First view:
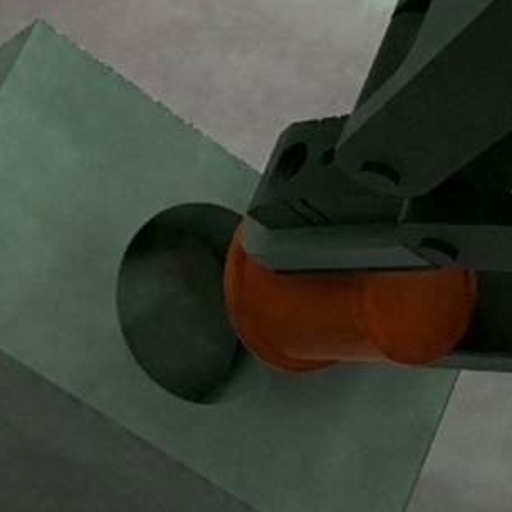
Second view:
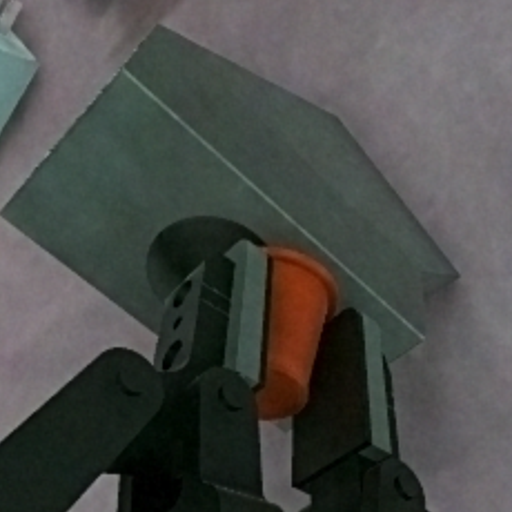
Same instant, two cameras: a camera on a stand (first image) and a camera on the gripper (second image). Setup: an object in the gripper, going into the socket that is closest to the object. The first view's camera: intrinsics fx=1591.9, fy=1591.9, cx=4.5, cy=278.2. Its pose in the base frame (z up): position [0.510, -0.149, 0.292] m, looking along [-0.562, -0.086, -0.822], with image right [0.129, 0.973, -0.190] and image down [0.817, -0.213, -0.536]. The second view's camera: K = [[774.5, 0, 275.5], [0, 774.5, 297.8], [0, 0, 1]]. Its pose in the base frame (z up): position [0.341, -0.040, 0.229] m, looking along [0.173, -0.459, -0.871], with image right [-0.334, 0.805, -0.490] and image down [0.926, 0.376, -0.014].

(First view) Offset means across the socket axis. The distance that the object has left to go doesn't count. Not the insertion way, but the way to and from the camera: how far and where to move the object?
15.3 mm closer to the camera
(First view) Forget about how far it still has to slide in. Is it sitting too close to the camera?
No
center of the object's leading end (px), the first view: (302, 276)
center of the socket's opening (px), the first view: (207, 302)
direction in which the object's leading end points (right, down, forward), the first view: [-0.44, -0.08, 0.89]
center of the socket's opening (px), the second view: (212, 275)
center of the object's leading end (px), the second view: (272, 291)
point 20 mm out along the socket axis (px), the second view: (196, 326)
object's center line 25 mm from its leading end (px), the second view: (259, 379)
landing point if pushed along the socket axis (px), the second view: (275, 278)
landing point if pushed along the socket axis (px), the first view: (283, 281)
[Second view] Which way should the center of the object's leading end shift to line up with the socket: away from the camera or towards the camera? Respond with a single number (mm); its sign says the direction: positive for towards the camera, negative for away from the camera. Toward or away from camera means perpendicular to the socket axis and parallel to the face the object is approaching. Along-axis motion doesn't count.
-3.9
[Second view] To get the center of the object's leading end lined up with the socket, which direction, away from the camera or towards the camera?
away
